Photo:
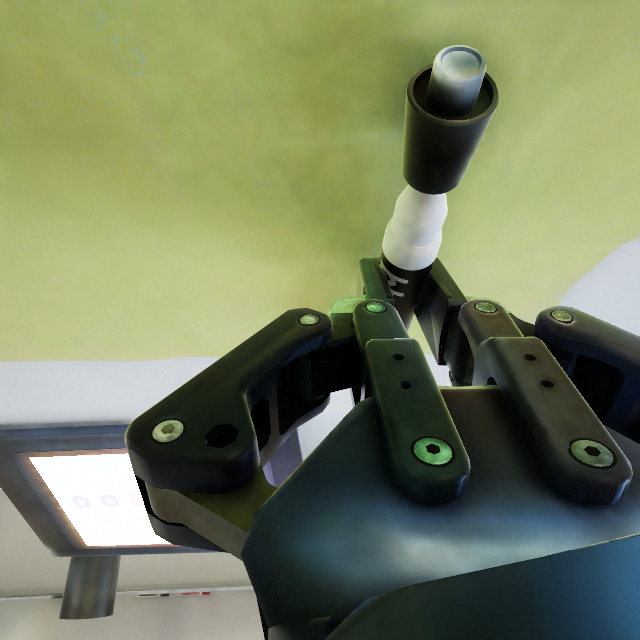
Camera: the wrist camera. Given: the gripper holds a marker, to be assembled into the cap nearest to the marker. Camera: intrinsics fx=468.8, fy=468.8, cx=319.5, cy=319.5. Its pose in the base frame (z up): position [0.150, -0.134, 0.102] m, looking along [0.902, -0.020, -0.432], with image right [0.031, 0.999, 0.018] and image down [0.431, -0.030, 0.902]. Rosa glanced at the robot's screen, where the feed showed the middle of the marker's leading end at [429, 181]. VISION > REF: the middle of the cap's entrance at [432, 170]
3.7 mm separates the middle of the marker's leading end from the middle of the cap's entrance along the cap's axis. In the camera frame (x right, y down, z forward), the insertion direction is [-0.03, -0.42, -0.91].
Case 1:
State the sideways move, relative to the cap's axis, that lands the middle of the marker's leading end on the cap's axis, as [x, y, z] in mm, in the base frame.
[0.0, 0.1, -0.1]
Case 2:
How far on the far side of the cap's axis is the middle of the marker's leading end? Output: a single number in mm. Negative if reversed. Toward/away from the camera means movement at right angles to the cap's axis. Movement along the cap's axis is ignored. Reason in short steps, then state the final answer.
Leading end at [429, 181], cap at [432, 170]
Gap along the axis ≈ 3.7 mm
Pushed straight in, it lands at [432, 171]
Its miss has a component of 0.5 px towards the camera
Scale that way ≈ 3.06 px/mm
Offset = 0.5 / 3.06 = 0.2 mm
So: -0.2
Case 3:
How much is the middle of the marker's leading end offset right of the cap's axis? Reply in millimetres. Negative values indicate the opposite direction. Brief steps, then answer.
Leading end at [429, 181], cap at [432, 170]
Gap along the axis ≈ 3.7 mm
Pushed straight in, it lands at [432, 171]
Its miss has a component of 0.1 px left
Scale that way ≈ 4.0 px/mm
Offset = 0.1 / 4.0 = 0.0 mm
So: 0.0
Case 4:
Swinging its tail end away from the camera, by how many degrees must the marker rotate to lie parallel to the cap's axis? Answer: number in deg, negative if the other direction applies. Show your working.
Leading end at [429, 181]
50 mm back along its center line: [398, 284]
If it were straight, that would be at [404, 277]
The difference has a component of 8.1 px towards the camera
At about 2.44 px/mm, that's 8.1 / 2.44 = 3.3 mm
Its tail end leans asin(3.3 / 50) = 4° that way, so its leading end points away from the camera
So: 4
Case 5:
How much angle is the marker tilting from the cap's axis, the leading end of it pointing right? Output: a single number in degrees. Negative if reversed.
1
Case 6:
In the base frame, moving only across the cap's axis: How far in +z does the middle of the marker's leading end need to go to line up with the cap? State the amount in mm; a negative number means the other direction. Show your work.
Move right ≈ 0.0 mm, along [0.00, 0.95, 0.31]
Move away from the camera ≈ 0.2 mm, along [-0.01, 0.31, -0.95]
z: 0.0 × 0.31 + 0.2 × -0.95 = -0.2 mm
So: -0.2
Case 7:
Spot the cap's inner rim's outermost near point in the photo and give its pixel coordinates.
[426, 192]
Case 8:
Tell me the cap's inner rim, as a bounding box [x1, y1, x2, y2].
[403, 148, 461, 193]
